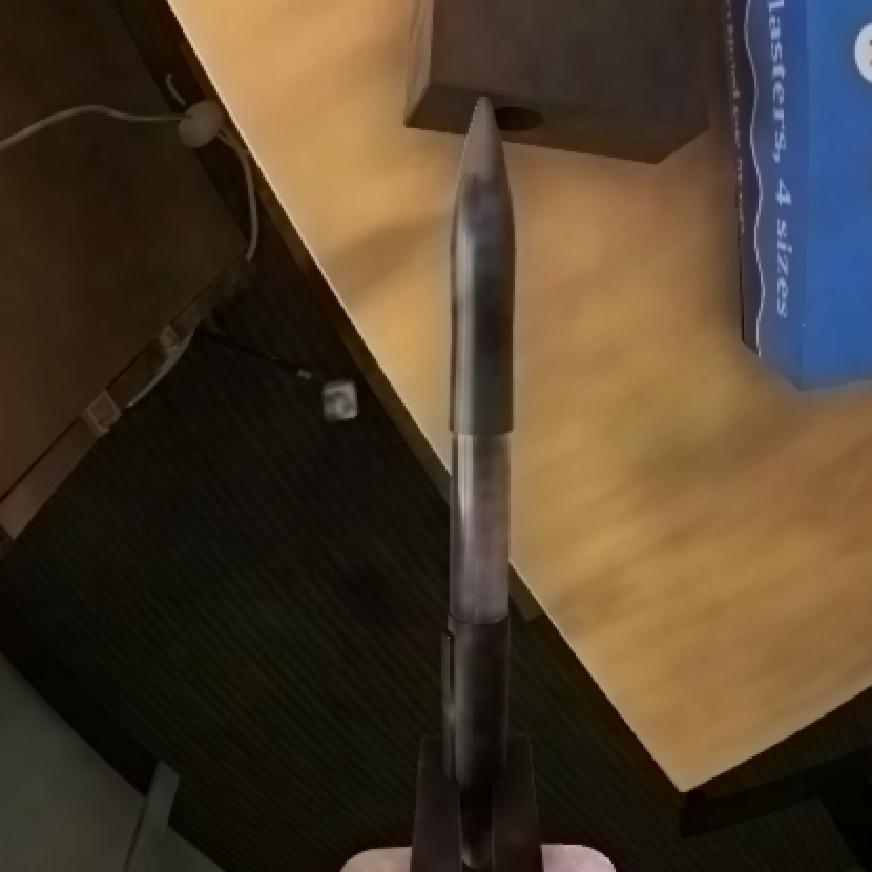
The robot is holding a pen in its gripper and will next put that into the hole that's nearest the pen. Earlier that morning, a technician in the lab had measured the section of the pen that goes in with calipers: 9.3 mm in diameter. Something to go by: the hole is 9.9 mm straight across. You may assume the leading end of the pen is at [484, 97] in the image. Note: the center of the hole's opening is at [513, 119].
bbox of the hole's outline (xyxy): [483, 107, 543, 131]
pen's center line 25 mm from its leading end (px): [482, 262]
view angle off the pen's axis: 80 deg
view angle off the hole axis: 66 deg
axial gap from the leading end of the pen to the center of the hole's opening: 0.5 mm

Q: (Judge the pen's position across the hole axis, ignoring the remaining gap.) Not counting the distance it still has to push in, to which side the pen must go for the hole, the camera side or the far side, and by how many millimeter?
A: To the far side, 9.4 mm.

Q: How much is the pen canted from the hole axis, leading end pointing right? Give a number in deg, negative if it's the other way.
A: -1

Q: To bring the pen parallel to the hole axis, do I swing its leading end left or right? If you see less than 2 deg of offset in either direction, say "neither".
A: neither

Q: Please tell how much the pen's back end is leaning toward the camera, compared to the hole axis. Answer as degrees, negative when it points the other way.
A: -16

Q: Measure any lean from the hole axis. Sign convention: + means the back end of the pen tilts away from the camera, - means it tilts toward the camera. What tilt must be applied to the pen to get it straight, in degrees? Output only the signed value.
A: -16

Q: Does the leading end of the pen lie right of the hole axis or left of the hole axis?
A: left

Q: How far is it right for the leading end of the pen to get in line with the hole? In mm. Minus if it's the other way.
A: 4.7
